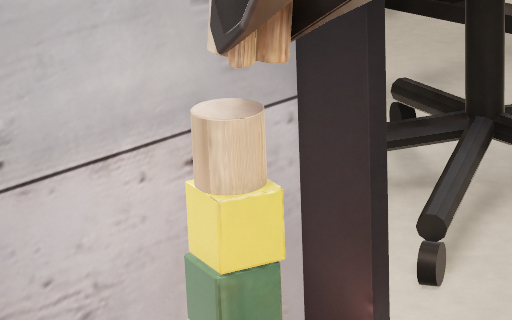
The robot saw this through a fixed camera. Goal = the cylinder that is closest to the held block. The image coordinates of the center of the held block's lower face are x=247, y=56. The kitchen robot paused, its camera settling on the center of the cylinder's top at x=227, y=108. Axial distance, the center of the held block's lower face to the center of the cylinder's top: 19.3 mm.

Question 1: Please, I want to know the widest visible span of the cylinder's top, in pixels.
74 px
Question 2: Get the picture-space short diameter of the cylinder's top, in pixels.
22 px
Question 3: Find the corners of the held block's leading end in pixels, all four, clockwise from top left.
x=204, y=50, x=261, y=43, x=291, y=62, x=234, y=69
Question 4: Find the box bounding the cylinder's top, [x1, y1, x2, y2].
[190, 97, 264, 119]
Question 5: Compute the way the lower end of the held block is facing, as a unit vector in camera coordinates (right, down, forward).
[-0.05, 0.93, 0.37]
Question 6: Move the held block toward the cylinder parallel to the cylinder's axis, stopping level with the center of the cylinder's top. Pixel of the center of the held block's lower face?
x=249, y=104
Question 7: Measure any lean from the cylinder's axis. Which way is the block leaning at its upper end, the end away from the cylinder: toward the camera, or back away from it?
Toward the camera
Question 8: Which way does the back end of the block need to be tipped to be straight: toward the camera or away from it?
The back end needs to be tipped away from the camera.
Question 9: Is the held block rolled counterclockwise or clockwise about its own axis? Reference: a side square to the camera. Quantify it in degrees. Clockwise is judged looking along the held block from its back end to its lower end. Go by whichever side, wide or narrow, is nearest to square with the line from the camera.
Counterclockwise, 29 degrees
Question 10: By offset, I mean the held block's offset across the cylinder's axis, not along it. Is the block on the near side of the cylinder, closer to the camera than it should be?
No
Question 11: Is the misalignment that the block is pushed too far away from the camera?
Yes
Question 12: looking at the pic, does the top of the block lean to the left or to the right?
right
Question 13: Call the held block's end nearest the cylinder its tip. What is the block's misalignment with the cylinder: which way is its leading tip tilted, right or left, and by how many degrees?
Left, 5 degrees
